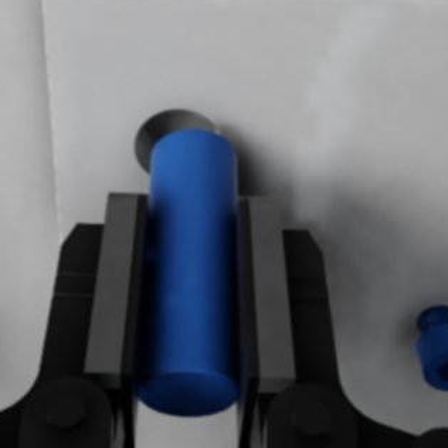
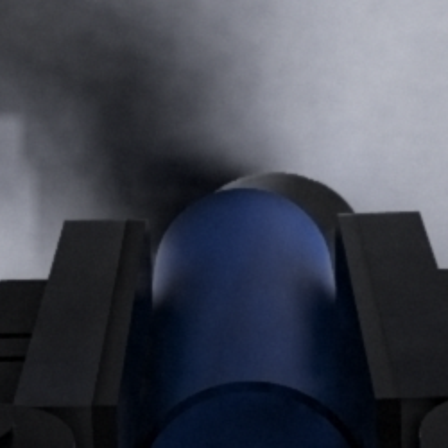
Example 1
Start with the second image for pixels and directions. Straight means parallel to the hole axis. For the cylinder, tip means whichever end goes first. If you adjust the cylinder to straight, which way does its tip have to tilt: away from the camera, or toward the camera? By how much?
Toward the camera, 15.4 degrees
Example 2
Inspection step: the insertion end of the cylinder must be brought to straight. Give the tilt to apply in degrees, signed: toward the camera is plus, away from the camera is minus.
15.4°
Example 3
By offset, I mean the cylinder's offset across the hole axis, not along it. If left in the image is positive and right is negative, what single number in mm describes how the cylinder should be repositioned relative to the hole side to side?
-3.0 mm
